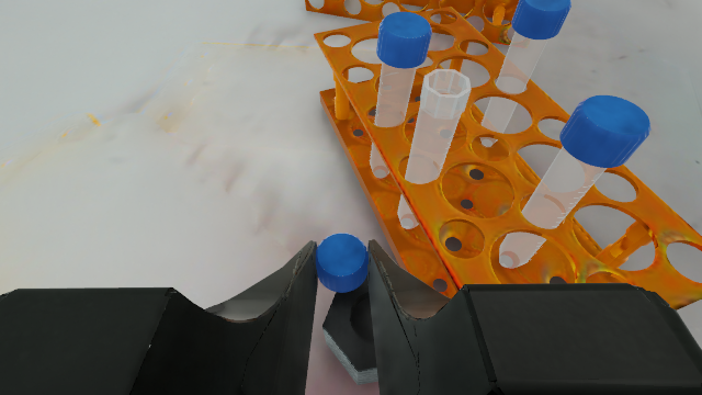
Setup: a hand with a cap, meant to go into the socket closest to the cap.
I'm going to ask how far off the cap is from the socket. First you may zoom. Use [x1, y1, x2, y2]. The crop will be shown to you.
[220, 185, 430, 395]
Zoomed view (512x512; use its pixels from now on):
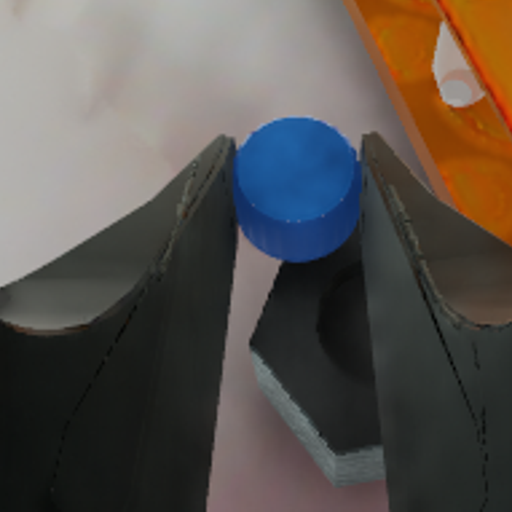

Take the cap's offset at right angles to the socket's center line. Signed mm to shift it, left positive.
-14.5 mm

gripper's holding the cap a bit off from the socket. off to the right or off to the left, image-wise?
to the left

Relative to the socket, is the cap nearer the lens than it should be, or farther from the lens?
Farther

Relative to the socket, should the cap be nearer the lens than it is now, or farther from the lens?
Nearer

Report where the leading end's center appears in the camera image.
(297, 201)

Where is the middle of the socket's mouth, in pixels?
(380, 319)

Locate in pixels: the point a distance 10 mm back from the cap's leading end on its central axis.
(295, 174)

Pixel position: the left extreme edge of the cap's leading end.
(235, 200)

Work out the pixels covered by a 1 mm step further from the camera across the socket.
5.7

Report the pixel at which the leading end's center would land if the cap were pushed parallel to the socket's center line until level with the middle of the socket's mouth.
(300, 236)
